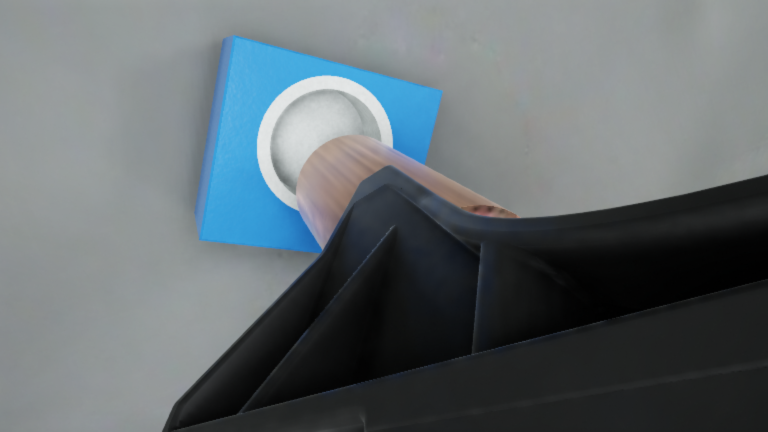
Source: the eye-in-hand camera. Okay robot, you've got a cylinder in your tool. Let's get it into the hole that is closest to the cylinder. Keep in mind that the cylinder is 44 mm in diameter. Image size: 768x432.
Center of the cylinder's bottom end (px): (351, 190)
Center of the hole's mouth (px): (328, 148)
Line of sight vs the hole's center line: 18°

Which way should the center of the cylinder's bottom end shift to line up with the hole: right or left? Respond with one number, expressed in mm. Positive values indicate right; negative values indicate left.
-6.8

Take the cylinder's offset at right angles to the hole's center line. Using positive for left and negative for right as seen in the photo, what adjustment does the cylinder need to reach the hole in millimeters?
+6.8 mm

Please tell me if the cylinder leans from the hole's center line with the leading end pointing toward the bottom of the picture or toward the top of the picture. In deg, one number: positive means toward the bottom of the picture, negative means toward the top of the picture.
-2

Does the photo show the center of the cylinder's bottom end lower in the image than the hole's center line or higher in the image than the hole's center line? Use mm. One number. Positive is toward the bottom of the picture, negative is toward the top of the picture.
15.9

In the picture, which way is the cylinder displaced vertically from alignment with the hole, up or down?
Down
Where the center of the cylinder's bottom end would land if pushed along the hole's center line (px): (345, 186)
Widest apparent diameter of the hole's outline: 115 px
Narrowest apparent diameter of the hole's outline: 110 px
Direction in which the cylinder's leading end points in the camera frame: [-0.33, -0.30, 0.89]
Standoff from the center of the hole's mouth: 8.0 mm
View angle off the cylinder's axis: 22°
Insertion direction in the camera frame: [-0.37, -0.27, 0.89]
